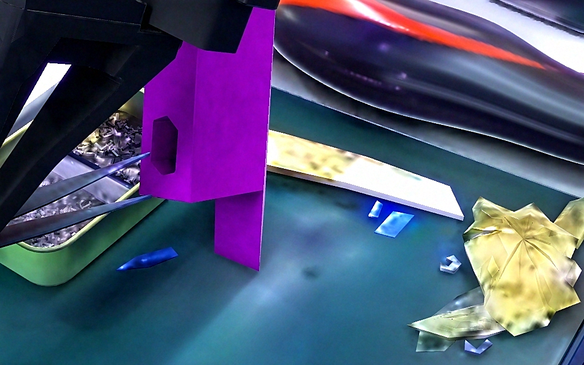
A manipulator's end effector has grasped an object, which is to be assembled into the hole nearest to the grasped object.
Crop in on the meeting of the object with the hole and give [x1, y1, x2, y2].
[30, 70, 250, 290]
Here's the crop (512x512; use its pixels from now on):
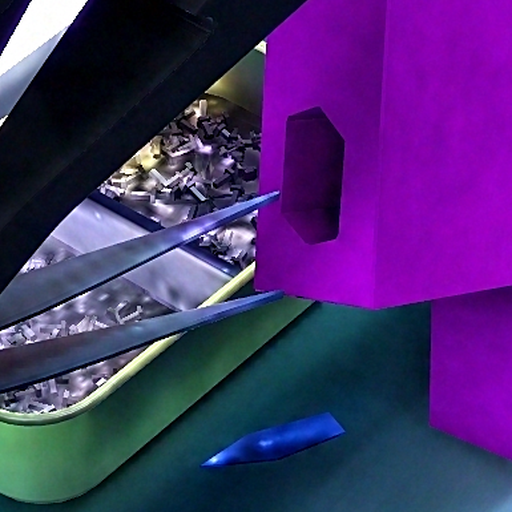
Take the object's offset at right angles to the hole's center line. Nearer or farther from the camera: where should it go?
nearer
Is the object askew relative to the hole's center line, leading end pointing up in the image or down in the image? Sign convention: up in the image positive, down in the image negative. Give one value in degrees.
6.9
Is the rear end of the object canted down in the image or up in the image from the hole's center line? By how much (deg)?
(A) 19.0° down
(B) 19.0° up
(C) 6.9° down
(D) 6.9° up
C
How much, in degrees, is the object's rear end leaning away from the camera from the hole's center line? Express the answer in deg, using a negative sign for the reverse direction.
3.4
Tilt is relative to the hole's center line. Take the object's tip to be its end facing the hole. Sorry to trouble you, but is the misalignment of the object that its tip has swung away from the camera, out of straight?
No
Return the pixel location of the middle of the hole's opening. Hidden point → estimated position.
x=312, y=175
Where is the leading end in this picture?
x=280, y=244
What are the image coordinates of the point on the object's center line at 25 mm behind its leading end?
x=157, y=285
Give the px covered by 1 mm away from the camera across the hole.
6.1
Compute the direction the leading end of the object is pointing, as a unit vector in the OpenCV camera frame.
[0.53, -0.21, 0.82]
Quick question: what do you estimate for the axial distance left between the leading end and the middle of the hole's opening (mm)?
2.1
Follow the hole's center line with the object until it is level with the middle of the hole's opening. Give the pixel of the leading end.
x=290, y=243
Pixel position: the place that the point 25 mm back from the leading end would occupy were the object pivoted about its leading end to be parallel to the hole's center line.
x=162, y=260
